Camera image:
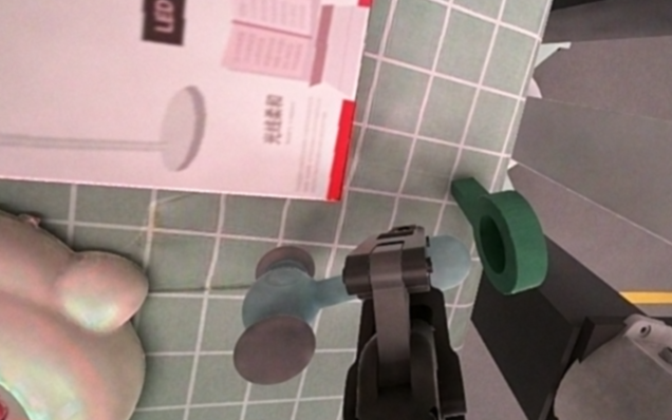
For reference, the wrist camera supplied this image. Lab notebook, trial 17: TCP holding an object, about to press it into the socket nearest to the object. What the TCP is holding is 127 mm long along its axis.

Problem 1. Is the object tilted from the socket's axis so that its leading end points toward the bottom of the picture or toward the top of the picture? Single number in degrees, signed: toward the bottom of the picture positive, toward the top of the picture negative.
0
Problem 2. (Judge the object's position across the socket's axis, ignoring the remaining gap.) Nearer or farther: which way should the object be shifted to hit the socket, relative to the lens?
Nearer
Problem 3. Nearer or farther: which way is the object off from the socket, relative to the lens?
Farther
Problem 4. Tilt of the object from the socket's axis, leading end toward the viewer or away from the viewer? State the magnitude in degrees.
away, 1°
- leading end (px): x=469, y=254
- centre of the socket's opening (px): x=491, y=243
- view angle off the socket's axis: 68°
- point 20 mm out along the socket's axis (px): x=461, y=251
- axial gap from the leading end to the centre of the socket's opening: 14.1 mm
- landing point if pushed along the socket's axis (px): x=490, y=249
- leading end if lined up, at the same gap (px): x=470, y=248
